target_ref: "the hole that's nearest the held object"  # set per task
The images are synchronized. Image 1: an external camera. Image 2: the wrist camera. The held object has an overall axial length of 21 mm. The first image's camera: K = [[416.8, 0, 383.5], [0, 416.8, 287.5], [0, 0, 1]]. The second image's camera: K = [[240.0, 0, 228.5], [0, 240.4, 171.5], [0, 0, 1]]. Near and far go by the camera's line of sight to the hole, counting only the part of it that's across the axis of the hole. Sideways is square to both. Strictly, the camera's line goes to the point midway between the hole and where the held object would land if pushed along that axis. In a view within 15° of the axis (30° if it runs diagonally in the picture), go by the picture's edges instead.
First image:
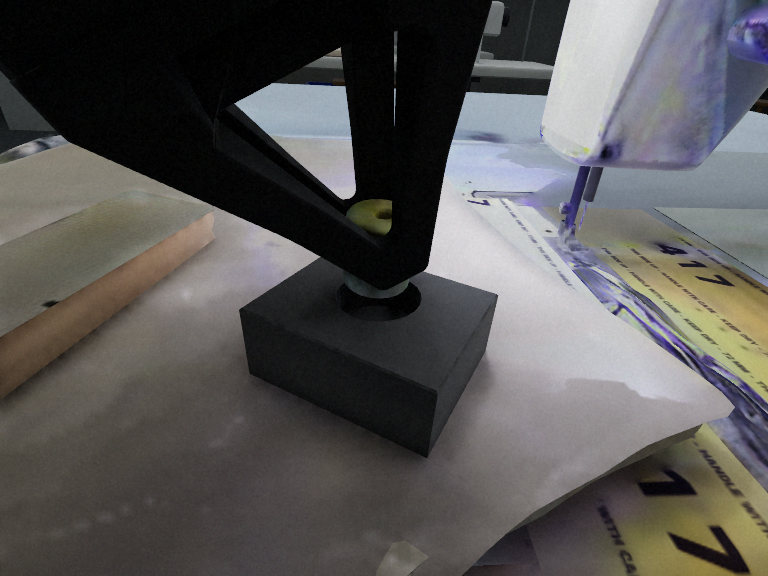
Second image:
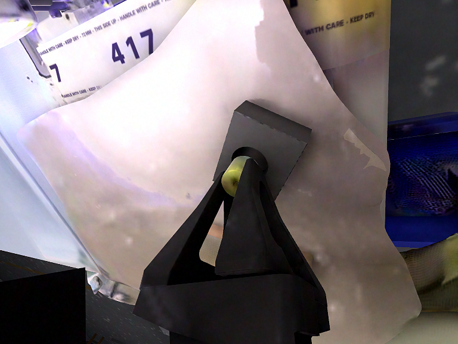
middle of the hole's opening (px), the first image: [378, 295]
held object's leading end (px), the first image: [376, 277]
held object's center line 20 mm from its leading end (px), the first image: [384, 217]
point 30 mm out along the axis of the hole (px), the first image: [383, 200]
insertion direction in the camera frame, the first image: [-0.05, 0.85, 0.53]
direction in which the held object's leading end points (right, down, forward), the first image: [-0.13, 0.79, 0.59]
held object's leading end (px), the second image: [245, 169]
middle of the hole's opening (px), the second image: [249, 163]
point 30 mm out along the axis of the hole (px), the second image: [233, 188]
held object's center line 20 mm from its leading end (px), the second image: [236, 183]
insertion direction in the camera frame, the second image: [0.37, -0.51, 0.77]
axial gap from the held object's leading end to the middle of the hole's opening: 6 mm
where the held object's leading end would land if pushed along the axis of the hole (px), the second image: [247, 165]
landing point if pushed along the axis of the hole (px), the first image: [375, 293]

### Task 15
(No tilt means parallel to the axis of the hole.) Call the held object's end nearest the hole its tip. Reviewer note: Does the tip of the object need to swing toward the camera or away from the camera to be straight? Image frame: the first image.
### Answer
The tip needs to swing 5° toward the camera.

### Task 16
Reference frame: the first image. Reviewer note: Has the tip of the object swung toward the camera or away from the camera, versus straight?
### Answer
The tip has swung 5° away from the camera.

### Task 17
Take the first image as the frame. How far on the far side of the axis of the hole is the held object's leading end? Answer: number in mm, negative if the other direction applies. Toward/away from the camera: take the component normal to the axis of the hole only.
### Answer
1

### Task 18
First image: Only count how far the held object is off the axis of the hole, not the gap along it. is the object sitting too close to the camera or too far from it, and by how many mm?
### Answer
too far from the camera, 1 mm

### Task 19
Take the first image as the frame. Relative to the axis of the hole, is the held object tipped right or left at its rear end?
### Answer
right

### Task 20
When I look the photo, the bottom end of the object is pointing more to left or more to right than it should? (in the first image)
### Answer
left

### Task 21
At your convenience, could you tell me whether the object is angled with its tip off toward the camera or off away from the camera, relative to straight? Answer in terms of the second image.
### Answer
Away

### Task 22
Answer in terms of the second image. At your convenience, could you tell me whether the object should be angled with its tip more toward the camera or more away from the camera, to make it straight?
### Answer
Toward

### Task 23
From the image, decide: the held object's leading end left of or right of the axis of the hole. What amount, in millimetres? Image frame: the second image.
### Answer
0 mm
